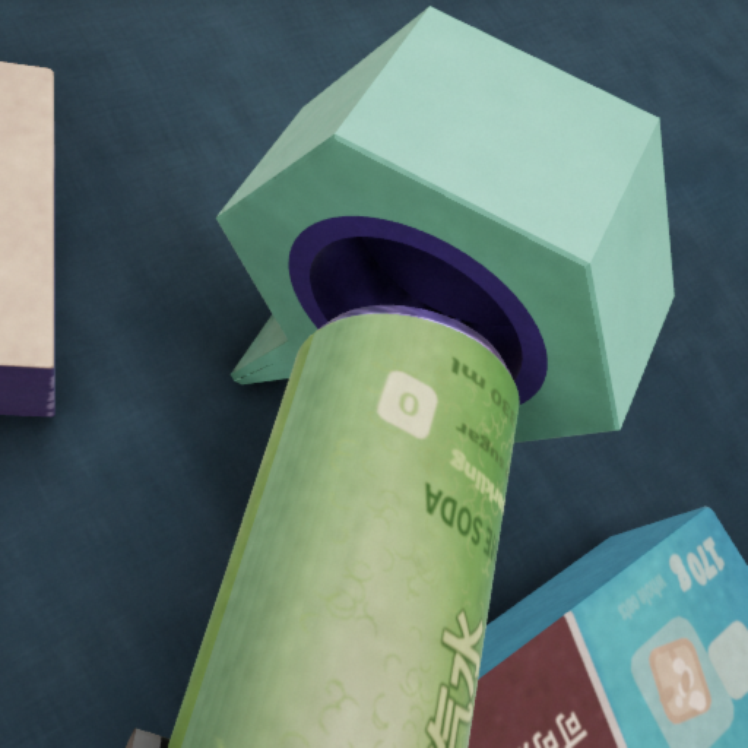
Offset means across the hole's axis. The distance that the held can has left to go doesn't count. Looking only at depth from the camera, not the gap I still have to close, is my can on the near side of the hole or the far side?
It's on the far side.
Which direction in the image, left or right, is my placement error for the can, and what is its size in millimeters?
Right, 5.2 mm
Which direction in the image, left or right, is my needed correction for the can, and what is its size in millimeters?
Left, 5.2 mm
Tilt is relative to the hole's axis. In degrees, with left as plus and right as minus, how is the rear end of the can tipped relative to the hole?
-13°
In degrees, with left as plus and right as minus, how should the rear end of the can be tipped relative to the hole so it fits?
+13°
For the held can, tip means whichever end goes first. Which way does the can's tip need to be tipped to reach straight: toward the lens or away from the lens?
Toward the lens, by 6°.
